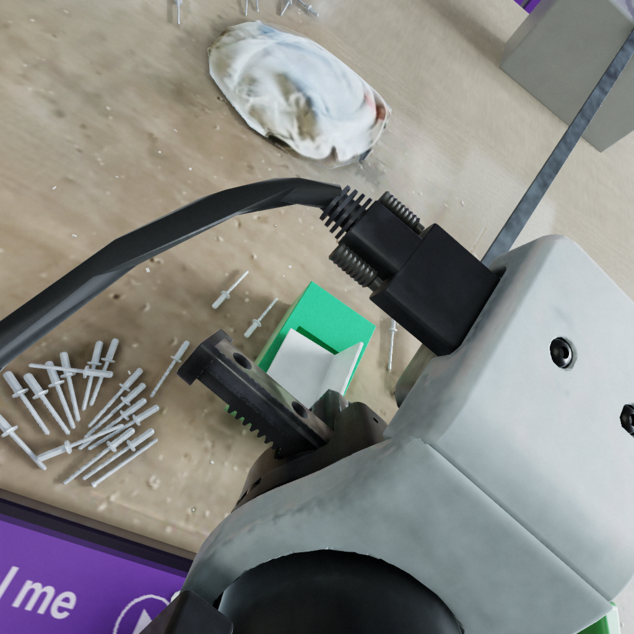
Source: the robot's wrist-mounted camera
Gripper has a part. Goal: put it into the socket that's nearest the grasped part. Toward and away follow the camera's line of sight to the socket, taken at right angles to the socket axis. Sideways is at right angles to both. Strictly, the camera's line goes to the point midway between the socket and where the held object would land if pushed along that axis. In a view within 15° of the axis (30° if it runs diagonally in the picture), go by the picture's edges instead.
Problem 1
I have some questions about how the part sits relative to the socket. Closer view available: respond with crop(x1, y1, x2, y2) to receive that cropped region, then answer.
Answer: crop(200, 250, 390, 440)
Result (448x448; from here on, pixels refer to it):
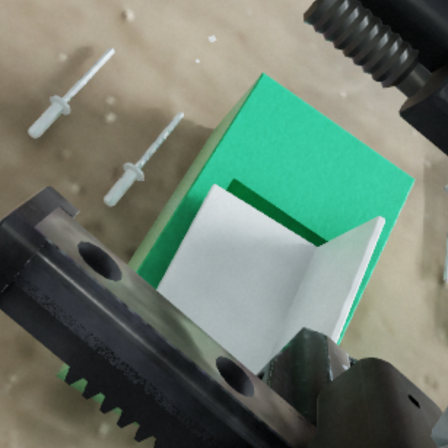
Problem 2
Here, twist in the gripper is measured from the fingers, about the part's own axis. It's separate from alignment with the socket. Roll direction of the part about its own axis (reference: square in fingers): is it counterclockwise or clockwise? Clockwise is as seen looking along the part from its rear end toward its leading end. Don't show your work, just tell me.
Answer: Counterclockwise
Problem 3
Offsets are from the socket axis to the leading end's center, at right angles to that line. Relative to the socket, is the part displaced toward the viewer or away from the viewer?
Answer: Toward the viewer
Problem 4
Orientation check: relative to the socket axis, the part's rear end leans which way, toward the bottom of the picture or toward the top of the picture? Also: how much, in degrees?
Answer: Down, 1°
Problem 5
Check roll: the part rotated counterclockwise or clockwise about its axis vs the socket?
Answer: Counterclockwise
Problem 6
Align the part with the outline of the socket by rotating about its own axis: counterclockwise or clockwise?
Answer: Clockwise
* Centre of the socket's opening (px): x=250, y=279
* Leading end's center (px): x=233, y=288
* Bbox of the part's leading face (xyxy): [134, 185, 320, 399]
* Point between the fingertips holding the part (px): x=310, y=348
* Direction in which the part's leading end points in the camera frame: [-0.40, 0.32, 0.86]
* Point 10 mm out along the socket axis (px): x=264, y=270
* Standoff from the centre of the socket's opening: 4 mm
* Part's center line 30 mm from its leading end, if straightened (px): x=279, y=261
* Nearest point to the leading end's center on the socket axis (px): x=256, y=275
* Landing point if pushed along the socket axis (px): x=227, y=291
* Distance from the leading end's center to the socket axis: 7 mm
